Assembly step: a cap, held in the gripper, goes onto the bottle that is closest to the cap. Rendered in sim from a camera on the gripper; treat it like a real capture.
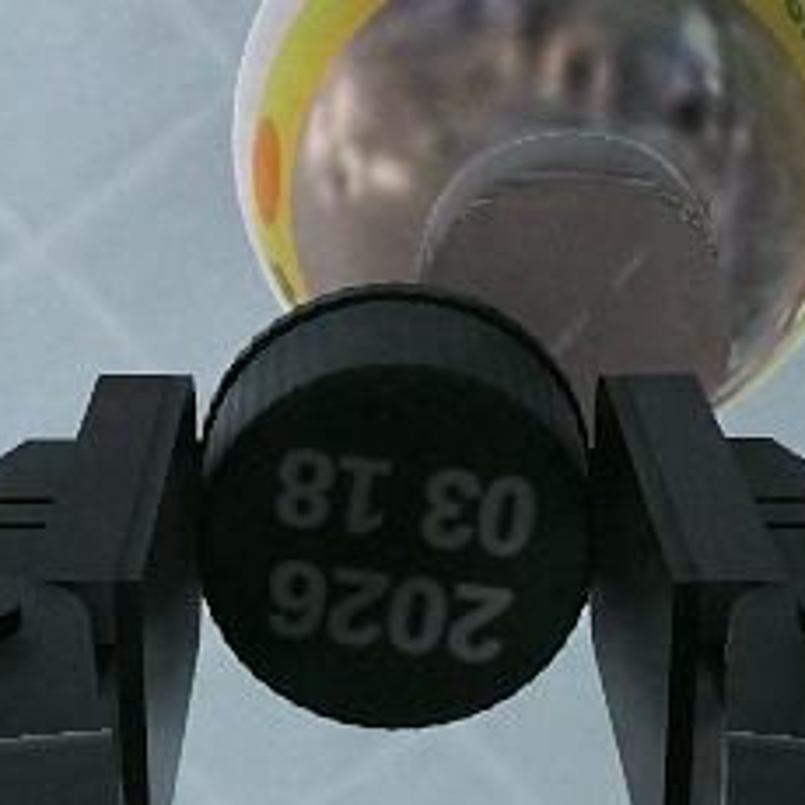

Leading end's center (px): (393, 466)
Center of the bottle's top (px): (573, 334)
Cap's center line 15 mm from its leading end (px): (396, 548)
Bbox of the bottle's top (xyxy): [415, 182, 732, 479]
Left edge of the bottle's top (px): (413, 337)
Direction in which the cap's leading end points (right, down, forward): [0.03, -0.31, 0.95]
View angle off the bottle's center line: 19°
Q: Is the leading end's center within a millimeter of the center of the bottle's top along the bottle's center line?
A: No
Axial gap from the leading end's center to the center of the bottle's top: 6.1 mm
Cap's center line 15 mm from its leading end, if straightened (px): (387, 547)
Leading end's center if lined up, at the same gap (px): (577, 360)
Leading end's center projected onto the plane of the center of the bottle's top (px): (396, 437)
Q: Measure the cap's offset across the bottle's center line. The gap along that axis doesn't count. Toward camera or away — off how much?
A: 8.5 mm away from the camera.
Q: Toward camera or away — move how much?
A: 8.5 mm toward the camera.
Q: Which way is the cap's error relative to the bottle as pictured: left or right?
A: Left
